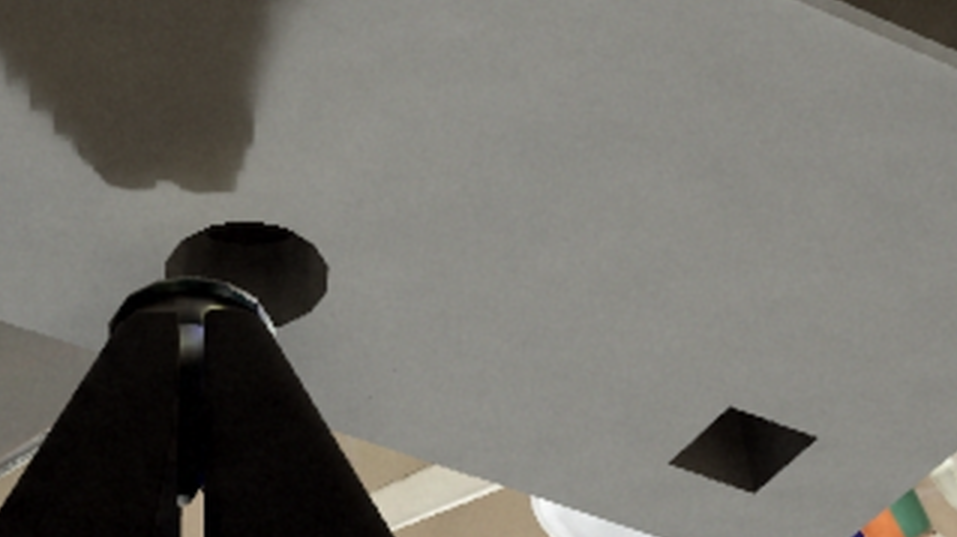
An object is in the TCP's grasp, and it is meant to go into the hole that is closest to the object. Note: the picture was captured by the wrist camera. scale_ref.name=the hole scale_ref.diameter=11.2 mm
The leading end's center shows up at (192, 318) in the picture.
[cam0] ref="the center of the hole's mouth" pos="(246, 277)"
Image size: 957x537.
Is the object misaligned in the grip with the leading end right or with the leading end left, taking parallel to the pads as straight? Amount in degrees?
2° right
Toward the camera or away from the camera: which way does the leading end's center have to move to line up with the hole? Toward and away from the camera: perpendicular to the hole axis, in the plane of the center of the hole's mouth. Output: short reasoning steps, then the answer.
Leading end at (192, 318), hole at (246, 277)
Gap along the axis ≈ 9.6 mm
Pushed straight in, it lands at (198, 200)
Its miss has a component of 75.2 px toward the camera
Scale that way ≈ 10.27 px/mm
Offset = 75.2 / 10.27 = 7.3 mm
=> Away
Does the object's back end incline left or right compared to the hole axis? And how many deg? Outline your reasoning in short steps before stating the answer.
Leading end at (192, 318)
10 mm back along its center line: (185, 457)
If it were straight, that would be at (185, 458)
The difference has a component of 0.1 px left
At about 17.68 px/mm, that's 0.1 / 17.68 = 0.0 mm
Its back end leans asin(0.0 / 10) = 0° that way
=> 0°
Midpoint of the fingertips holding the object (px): (192, 392)
